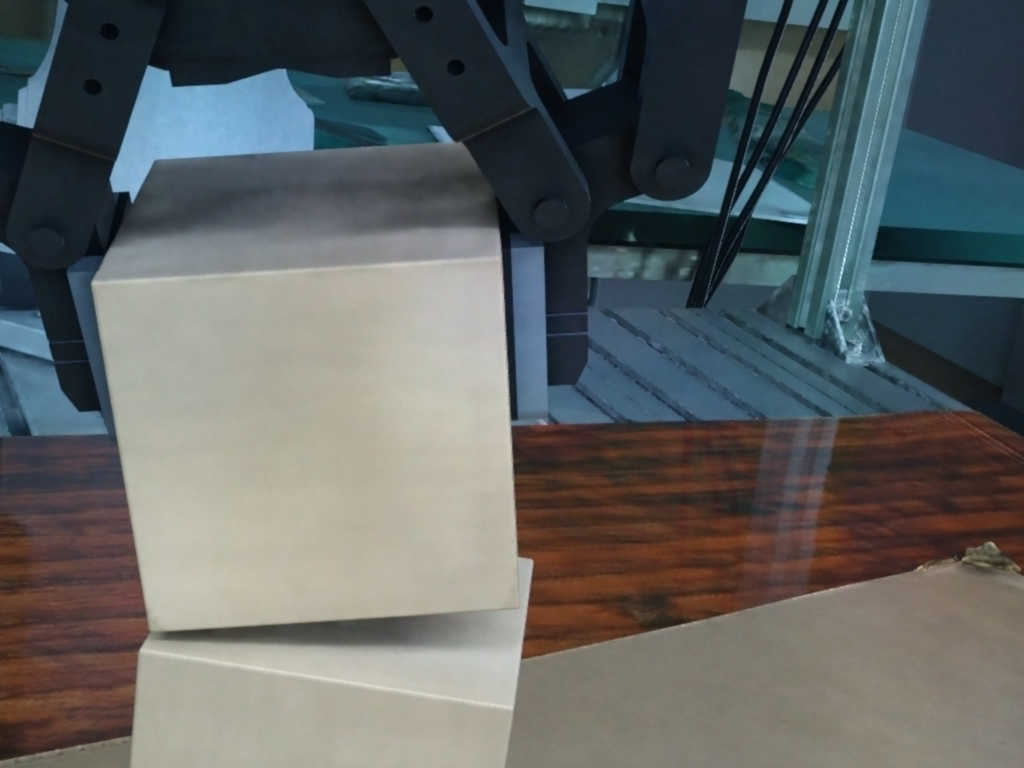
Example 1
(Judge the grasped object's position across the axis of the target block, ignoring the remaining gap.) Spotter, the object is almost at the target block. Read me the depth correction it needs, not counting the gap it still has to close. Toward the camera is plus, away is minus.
+5.0 mm

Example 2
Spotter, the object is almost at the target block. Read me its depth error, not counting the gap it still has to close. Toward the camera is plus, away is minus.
-5.0 mm

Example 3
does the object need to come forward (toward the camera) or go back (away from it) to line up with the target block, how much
forward, 5.0 mm

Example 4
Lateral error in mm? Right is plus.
-3.1 mm

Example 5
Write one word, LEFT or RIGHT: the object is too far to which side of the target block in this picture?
LEFT

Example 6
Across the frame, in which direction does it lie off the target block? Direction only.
left

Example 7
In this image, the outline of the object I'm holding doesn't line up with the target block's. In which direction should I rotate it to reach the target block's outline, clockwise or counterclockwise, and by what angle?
Clockwise, 6°.

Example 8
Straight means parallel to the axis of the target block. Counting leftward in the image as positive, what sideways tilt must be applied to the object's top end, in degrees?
-11°

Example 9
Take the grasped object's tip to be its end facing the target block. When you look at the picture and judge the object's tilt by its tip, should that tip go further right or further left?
The tip should go further left.

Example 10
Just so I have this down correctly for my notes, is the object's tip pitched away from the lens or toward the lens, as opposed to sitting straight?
Away

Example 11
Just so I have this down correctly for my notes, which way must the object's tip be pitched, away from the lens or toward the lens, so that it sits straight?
Toward
